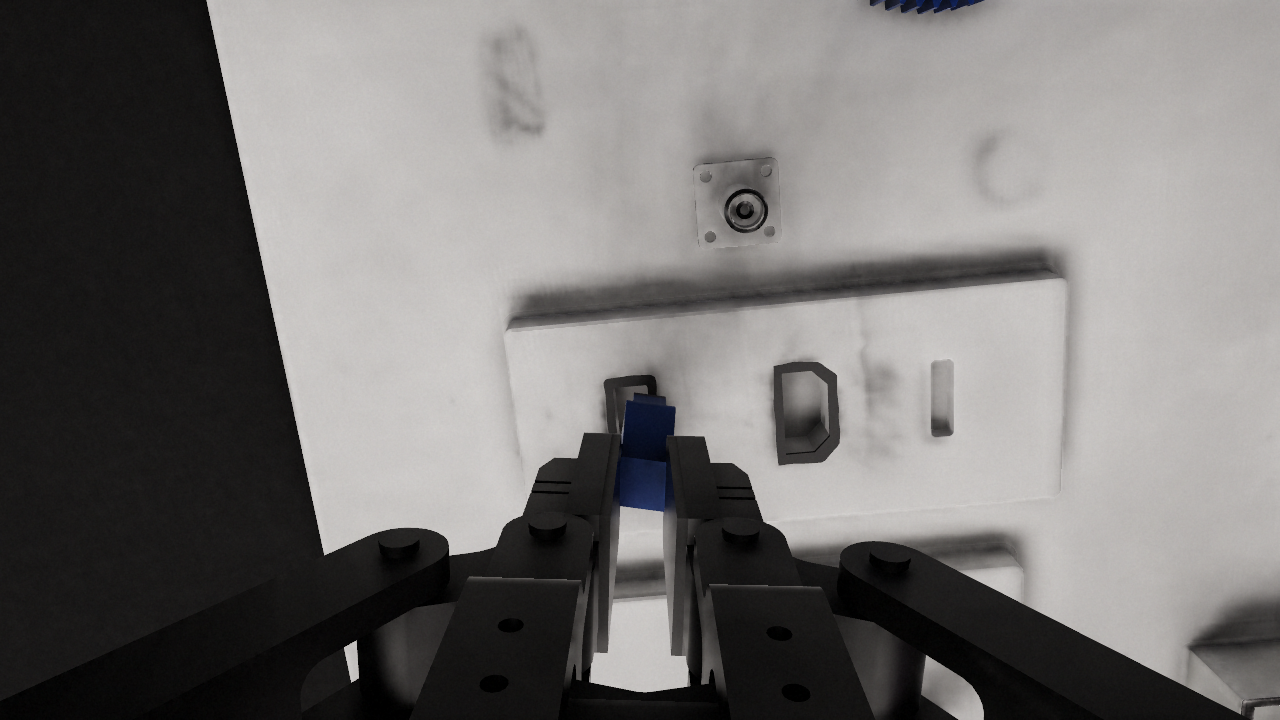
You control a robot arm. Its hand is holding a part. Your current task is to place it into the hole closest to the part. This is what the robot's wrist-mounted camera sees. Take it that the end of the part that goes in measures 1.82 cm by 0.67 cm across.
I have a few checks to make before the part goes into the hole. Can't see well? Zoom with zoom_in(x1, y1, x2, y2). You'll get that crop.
zoom_in(580, 340, 760, 520)
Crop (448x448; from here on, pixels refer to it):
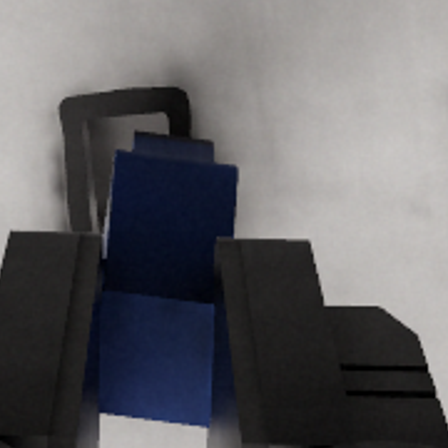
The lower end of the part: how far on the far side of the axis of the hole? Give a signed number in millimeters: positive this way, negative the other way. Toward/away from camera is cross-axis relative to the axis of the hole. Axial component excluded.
0.0
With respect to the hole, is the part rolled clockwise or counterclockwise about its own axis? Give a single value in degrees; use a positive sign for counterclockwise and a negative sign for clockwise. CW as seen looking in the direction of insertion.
-13.4
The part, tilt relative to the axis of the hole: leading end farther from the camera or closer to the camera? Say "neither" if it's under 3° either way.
neither
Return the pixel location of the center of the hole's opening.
(134, 222)
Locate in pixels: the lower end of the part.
(158, 238)
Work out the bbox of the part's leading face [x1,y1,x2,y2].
[105, 130, 213, 343]
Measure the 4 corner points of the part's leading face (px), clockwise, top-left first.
(134, 130), (213, 141), (182, 343), (105, 332)
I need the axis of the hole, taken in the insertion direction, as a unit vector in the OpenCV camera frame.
[0.00, -0.27, 0.96]
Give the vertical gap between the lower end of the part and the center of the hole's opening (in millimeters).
3.8 mm
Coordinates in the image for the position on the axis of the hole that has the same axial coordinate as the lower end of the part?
(134, 237)
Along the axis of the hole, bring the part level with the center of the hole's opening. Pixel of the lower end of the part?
(158, 222)
